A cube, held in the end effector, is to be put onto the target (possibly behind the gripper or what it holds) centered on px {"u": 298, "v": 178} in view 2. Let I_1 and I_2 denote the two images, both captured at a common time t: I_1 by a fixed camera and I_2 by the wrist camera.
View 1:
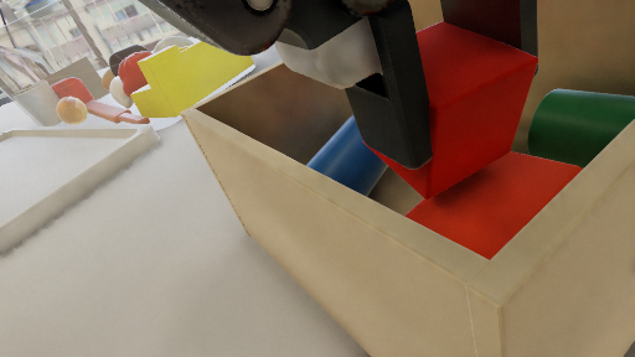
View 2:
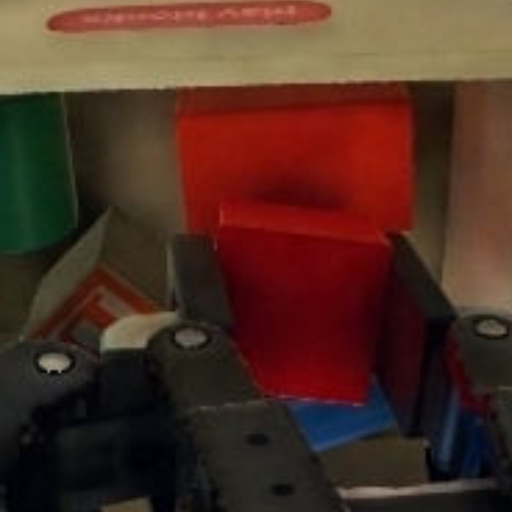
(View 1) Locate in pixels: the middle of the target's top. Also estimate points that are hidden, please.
(482,199)
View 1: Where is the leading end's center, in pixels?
(432,147)
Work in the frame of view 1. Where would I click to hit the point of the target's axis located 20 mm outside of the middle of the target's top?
(476,135)
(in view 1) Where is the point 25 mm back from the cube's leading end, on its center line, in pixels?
(441,71)
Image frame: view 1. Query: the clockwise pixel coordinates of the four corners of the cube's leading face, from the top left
(361,143), (437,105), (511,153), (426,202)
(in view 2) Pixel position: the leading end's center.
(288,277)
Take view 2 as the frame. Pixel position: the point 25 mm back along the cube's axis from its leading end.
(294,312)
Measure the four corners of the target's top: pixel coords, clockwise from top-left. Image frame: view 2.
(172,118), (413,100), (414,233), (187,250)
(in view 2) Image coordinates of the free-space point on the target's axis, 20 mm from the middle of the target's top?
(304,223)
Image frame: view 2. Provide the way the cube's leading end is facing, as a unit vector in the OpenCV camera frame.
[0.12, -0.12, 0.98]
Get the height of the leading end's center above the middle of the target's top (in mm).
10 mm
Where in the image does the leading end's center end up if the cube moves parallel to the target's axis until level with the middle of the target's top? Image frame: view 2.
(286,253)
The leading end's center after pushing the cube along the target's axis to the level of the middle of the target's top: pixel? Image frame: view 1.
(437,175)
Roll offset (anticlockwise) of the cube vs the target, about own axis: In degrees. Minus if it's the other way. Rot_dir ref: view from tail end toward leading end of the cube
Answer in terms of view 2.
-12
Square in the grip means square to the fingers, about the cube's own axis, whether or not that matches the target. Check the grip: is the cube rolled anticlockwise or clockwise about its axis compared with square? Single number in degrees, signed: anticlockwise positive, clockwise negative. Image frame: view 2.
-6
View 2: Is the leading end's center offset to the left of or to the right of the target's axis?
left
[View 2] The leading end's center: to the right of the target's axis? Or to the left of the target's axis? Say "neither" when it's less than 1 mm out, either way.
left
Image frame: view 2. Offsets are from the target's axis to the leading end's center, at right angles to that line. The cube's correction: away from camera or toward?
Toward the camera.
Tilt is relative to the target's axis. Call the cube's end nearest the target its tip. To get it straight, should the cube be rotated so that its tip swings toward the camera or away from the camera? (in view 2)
Toward the camera
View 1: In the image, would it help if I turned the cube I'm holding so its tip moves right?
Yes
